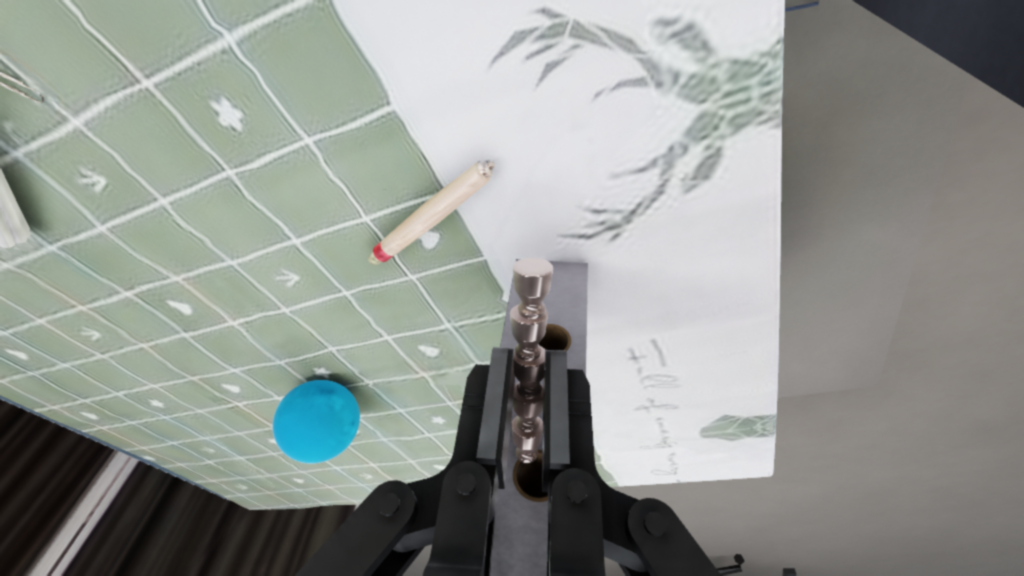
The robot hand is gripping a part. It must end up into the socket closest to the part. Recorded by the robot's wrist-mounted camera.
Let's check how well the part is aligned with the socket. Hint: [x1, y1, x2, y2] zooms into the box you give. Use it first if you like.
[430, 320, 630, 520]
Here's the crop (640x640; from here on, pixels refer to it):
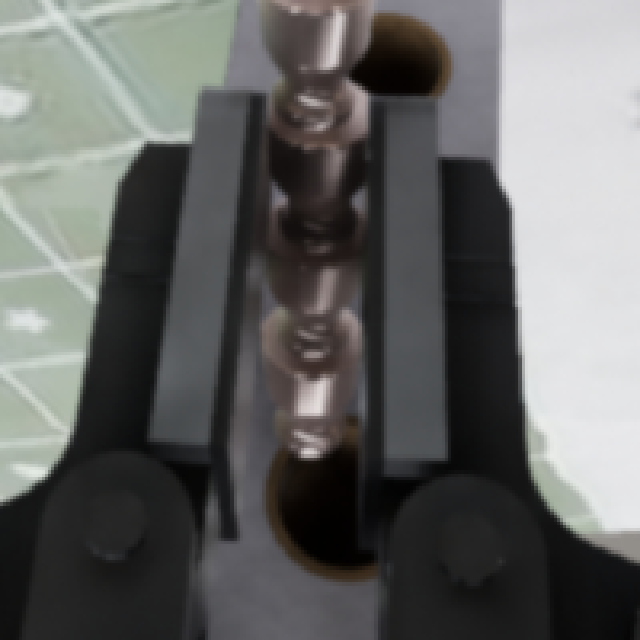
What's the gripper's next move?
Tilt the part's tail end 2.3° left and 16.4° towards the camera, pivoting on its leading end. Shift the part 4.2 mm right and 4.1 mm towards the camera. Then push it straight in.
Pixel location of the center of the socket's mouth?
(347, 495)
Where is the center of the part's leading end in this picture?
(309, 431)
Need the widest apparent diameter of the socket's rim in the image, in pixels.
144 px
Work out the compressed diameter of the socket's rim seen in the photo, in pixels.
139 px
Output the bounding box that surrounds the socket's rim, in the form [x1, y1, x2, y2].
[276, 426, 418, 569]
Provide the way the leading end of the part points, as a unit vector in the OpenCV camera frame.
[0.00, 0.87, 0.50]
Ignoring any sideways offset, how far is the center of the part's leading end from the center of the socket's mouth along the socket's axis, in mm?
8.6 mm
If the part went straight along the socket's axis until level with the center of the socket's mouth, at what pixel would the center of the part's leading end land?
(311, 461)
